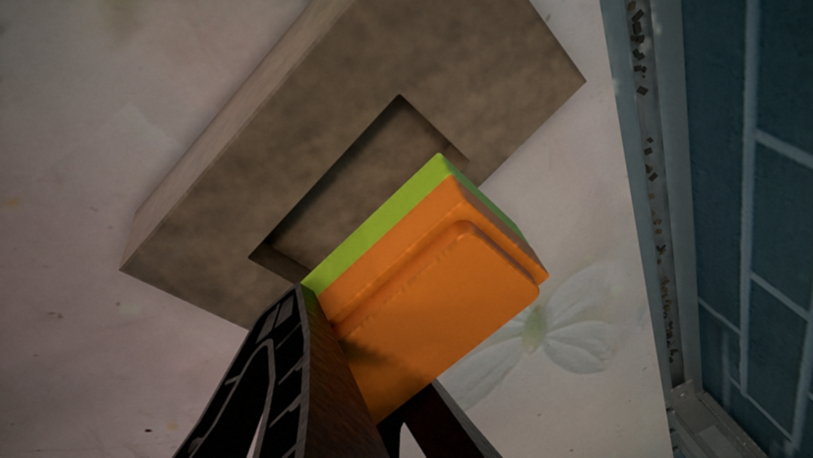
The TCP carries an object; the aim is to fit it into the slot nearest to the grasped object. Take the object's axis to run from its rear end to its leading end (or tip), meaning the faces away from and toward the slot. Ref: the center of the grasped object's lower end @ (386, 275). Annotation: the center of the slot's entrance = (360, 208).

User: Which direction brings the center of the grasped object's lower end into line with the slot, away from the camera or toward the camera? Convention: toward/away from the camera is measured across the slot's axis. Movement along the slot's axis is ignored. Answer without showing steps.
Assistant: Toward
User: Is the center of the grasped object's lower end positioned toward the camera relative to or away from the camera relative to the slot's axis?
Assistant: Away
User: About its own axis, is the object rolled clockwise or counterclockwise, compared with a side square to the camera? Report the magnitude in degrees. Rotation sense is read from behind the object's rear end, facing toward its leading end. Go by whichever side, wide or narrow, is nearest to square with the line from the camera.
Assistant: 33.5° counterclockwise
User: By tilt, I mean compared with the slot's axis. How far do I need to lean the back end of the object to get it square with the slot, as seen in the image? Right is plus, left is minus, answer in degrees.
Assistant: 5.0°
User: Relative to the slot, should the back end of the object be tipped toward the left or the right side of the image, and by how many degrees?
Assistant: Toward the right side, 5.0 degrees
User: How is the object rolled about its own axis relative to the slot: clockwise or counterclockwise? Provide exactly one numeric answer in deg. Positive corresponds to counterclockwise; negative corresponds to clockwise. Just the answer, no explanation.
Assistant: -0.2
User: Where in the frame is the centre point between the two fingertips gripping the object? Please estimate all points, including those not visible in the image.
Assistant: (339, 332)
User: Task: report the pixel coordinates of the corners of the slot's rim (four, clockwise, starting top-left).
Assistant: (399, 92), (470, 161), (328, 303), (246, 257)
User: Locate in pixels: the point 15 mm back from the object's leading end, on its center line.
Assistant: (396, 317)
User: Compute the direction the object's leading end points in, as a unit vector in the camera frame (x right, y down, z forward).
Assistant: [-0.19, -0.55, 0.81]
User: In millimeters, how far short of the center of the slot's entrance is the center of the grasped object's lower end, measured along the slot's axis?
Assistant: 29.1 mm
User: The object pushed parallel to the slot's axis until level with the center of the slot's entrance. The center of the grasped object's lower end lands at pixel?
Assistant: (361, 215)
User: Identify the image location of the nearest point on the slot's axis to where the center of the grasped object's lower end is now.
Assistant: (384, 267)
